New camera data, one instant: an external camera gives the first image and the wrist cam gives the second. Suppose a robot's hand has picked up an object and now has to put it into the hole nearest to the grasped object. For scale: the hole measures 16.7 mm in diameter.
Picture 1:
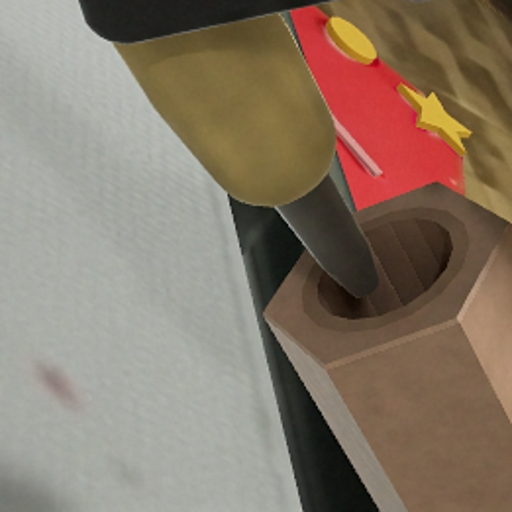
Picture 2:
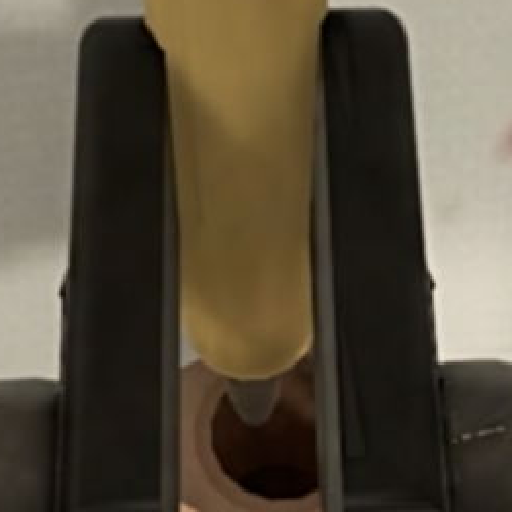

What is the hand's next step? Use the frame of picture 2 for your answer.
Swing the object's tail end 4° toward the camera, pivoting on its leading end. Shift the object 3.1 mm right and 2.2 mm toward the camera. Then slide it straight in.

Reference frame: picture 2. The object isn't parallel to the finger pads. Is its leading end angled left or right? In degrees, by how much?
1° right

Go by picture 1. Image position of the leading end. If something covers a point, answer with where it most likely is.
(366, 286)

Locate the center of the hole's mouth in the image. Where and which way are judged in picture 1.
(384, 267)

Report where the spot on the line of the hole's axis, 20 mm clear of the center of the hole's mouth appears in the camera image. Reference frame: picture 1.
(311, 130)

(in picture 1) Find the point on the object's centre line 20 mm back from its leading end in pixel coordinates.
(279, 155)

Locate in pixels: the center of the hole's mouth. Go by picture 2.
(281, 431)

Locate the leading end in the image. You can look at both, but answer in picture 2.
(255, 412)

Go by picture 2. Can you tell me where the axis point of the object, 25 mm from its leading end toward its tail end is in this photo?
(249, 295)

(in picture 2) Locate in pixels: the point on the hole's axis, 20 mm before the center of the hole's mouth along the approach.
(282, 354)

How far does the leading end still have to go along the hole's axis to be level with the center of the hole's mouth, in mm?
0.5 mm

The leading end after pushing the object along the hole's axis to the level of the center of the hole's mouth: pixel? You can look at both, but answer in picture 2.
(255, 414)

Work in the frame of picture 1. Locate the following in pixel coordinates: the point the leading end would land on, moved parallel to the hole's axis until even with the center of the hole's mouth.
(368, 290)
